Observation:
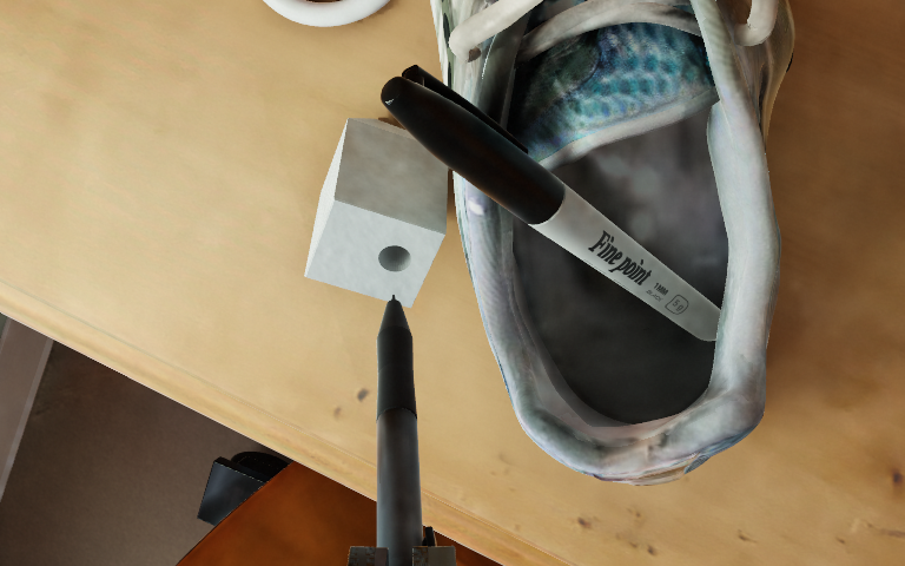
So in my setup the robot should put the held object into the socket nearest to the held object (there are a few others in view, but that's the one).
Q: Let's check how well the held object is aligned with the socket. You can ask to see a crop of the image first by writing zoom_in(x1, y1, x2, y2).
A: zoom_in(300, 210, 490, 400)
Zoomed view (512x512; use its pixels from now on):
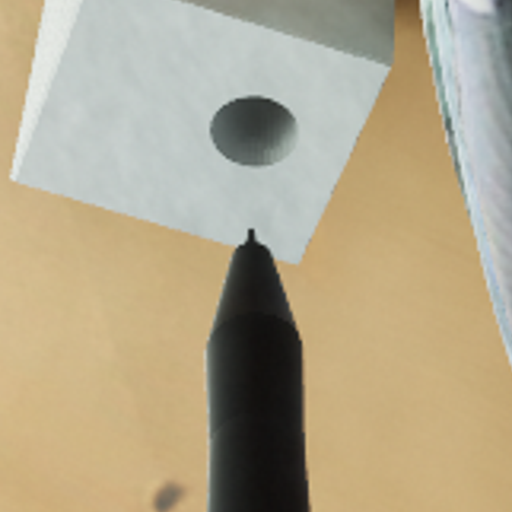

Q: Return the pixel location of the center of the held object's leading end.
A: x=250, y=229

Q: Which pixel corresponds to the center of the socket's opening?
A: x=254, y=132

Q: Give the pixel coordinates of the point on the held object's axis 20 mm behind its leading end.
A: x=257, y=351

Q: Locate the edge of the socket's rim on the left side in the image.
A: x=209, y=128

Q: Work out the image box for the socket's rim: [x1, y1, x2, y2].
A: [210, 96, 298, 167]

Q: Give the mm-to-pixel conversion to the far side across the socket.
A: 7.7

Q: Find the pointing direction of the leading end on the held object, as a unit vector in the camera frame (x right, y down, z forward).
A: [-0.08, -0.54, 0.84]

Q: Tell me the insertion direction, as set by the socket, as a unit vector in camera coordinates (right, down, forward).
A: [0.01, -0.63, 0.78]

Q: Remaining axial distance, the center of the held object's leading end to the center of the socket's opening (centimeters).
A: 1.86 cm

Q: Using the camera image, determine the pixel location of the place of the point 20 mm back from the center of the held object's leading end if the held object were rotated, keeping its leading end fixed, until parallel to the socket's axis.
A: x=238, y=368

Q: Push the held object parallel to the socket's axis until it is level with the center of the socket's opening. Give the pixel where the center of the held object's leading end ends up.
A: x=260, y=114

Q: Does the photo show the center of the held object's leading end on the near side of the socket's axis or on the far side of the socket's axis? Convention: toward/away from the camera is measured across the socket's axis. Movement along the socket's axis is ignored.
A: near side

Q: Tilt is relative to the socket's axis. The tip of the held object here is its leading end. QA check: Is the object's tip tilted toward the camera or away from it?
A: The tip is tilted 6° away from the camera.

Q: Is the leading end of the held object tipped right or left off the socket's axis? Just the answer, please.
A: left

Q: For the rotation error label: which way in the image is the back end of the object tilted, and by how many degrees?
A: Right, 4°

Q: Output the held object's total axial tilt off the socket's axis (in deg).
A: 8°
